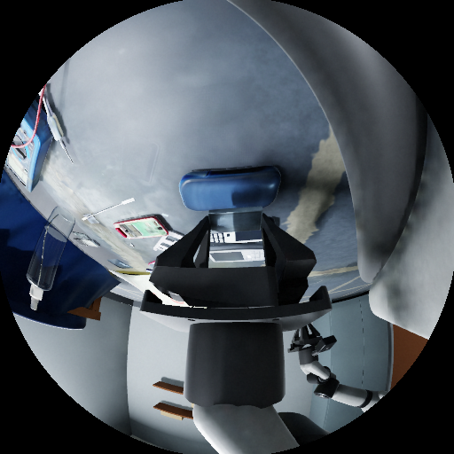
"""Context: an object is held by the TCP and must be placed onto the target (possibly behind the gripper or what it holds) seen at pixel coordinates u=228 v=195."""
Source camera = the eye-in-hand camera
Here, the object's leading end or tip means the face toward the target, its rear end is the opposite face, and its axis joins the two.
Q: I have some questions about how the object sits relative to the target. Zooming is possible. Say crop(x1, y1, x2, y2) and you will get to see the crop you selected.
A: crop(140, 70, 370, 300)
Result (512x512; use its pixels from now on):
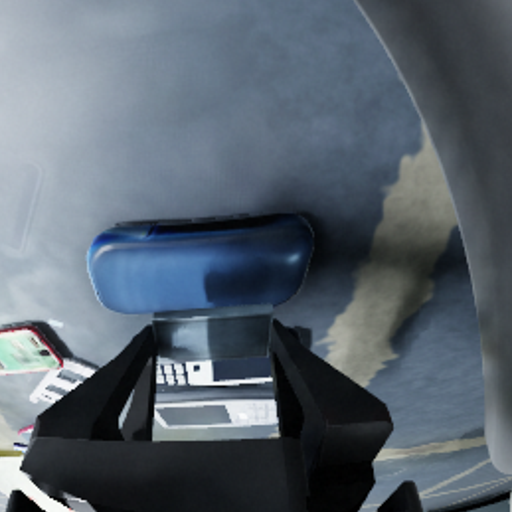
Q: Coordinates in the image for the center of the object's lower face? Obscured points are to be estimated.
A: [211, 331]
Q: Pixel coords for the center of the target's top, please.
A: [196, 280]
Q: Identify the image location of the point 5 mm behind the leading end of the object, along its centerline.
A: [211, 339]
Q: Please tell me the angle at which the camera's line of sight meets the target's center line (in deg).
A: 45°
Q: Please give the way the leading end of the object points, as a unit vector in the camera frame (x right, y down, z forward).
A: [0.03, -0.76, 0.64]
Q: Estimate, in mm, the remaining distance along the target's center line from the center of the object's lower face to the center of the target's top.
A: 31.8 mm
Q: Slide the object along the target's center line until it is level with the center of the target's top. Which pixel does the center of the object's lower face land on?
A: [211, 280]
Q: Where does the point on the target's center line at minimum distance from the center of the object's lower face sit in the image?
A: [195, 330]
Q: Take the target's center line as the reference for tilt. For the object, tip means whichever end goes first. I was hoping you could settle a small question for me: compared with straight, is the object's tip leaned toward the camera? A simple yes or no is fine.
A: No
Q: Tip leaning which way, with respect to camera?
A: Away from the camera.
